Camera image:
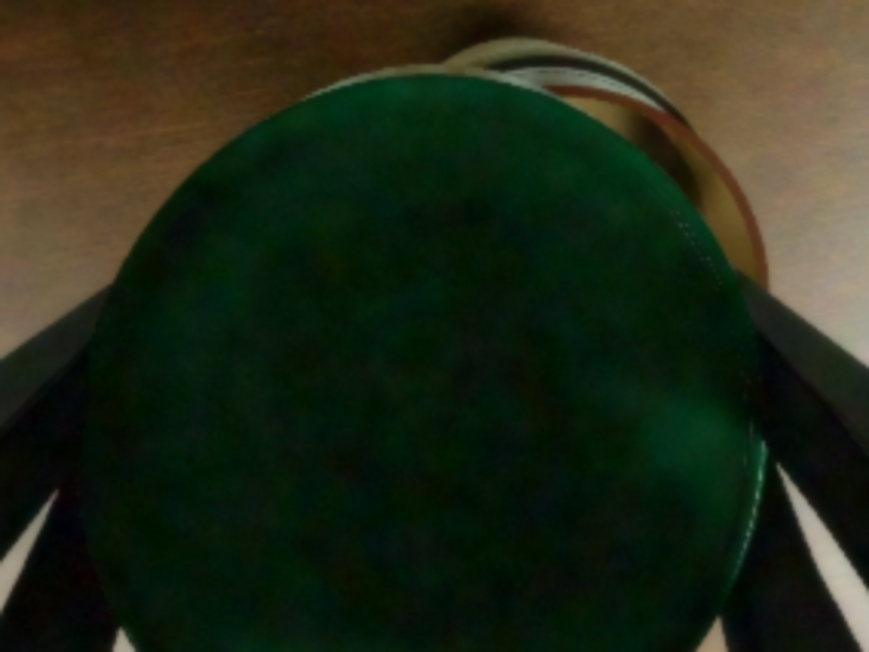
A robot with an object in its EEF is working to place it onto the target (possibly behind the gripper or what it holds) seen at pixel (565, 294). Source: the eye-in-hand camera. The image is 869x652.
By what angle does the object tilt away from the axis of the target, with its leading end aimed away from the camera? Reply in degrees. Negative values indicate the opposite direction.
1
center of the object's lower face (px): [433, 331]
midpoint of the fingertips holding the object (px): [433, 279]
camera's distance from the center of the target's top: 10.9 cm
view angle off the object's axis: 24 deg
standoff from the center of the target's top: 11.1 mm
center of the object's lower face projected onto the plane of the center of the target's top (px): [436, 293]
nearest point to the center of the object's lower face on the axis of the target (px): [579, 332]
